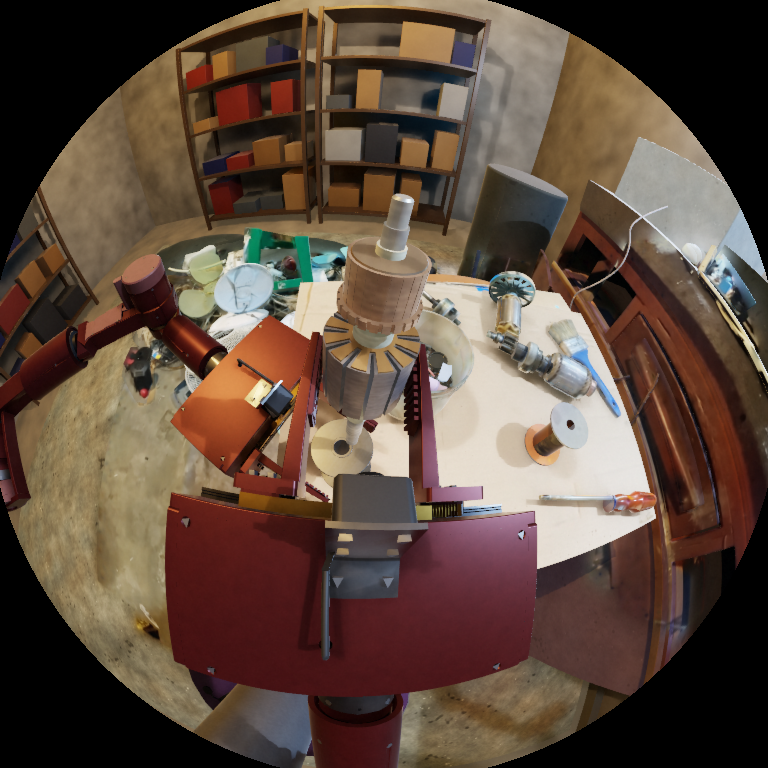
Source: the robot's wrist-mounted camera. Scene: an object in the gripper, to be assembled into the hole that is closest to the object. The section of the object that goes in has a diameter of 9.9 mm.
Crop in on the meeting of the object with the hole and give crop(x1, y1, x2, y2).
crop(300, 380, 400, 480)
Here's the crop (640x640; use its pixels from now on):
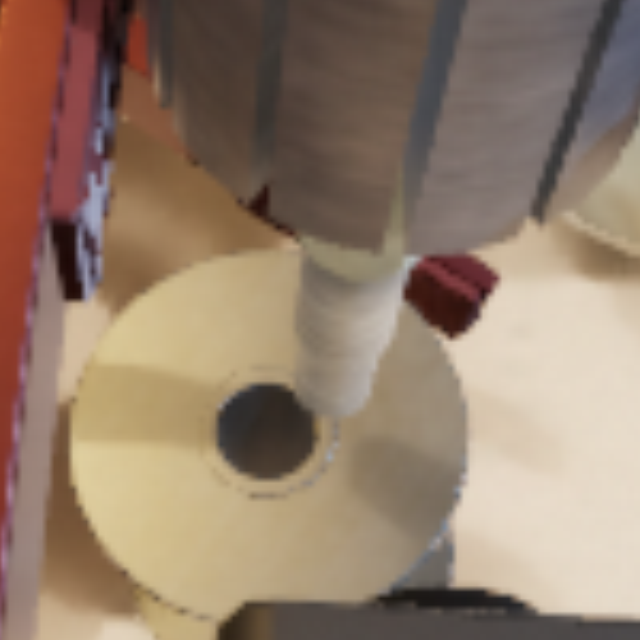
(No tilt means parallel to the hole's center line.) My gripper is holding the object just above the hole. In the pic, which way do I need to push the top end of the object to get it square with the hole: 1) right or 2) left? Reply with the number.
2
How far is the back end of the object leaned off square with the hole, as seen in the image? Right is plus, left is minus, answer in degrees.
6°
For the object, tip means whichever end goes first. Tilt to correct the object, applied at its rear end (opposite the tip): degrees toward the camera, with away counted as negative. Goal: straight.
2°
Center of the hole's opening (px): (267, 430)
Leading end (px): (331, 386)
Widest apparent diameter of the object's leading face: 78 px
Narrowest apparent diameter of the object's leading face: 70 px
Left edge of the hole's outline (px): (217, 437)
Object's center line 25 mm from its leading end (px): (347, 300)
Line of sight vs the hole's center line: 19°
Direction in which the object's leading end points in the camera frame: [-0.18, 0.57, 0.80]
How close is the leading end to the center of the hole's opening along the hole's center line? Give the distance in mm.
Hard to tell at this size: about 0 to 19 mm. A closer look would settle it.
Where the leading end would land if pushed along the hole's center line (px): (334, 424)
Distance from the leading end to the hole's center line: 9 mm
